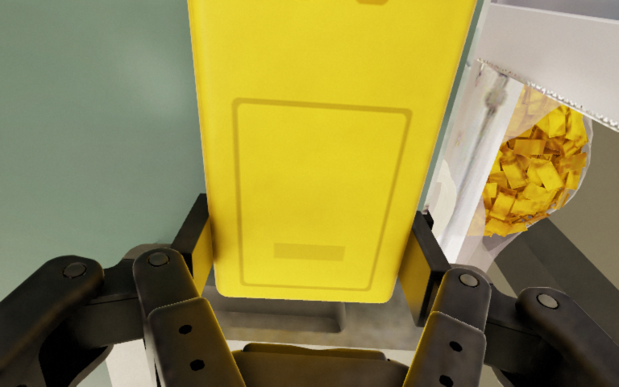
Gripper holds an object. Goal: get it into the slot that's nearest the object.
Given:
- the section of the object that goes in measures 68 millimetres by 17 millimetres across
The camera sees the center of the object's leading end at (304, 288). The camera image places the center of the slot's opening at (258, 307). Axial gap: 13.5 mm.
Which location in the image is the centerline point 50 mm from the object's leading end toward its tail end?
(314, 184)

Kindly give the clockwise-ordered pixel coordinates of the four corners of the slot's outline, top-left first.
(178, 283), (343, 294), (347, 333), (161, 322)

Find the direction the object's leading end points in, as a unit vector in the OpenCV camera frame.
[-0.07, 0.81, 0.58]

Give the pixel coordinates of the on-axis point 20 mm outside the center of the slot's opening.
(259, 270)

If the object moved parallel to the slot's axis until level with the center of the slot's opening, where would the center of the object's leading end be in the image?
(301, 312)

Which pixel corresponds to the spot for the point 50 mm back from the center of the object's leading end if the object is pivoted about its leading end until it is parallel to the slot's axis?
(315, 176)

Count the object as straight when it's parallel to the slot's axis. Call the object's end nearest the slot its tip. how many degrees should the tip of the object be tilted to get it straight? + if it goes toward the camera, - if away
+6°

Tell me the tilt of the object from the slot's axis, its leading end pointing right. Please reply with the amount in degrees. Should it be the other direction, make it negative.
1

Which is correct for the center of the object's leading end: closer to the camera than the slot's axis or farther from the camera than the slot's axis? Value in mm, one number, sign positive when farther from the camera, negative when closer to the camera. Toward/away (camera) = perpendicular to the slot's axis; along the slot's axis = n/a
-1.7

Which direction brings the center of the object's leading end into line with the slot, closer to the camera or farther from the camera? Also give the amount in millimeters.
Farther, 1.7 mm

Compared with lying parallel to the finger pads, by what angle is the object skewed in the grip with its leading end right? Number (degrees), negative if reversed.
1
